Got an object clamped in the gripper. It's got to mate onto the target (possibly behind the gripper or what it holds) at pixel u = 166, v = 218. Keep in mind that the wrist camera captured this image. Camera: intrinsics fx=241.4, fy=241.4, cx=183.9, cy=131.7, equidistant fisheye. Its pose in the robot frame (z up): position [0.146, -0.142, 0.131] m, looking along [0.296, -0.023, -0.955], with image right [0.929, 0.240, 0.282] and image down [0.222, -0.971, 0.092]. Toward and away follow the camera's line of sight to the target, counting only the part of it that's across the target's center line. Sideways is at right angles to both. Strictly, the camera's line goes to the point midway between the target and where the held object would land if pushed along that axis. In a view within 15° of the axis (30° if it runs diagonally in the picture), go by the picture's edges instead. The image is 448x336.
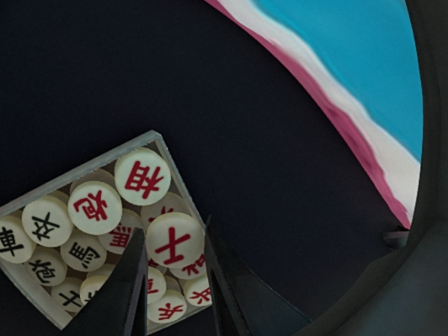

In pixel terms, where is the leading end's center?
(174,236)
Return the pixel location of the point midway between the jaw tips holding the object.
(175,234)
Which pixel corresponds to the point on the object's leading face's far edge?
(185,257)
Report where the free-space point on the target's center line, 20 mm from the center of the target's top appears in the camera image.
(176,236)
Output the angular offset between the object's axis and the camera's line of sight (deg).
27 degrees
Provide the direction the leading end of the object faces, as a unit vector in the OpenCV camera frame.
[-0.06, -0.04, 1.00]
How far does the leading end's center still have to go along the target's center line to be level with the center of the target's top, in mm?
19 mm
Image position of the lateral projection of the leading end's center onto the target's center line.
(175,235)
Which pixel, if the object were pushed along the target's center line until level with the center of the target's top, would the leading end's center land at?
(166,220)
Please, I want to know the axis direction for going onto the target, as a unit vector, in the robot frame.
[0.00, 0.00, -1.00]
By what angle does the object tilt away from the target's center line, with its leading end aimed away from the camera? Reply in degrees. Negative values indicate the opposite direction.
8
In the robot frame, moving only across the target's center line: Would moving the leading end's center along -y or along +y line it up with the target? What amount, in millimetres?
+y, 1 mm
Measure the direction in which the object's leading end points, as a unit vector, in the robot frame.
[0.23, 0.00, -0.97]
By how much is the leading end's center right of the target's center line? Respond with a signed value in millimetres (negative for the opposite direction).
-1
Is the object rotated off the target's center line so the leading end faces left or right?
Right
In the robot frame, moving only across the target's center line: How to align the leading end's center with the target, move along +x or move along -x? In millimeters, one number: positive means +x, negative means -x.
0
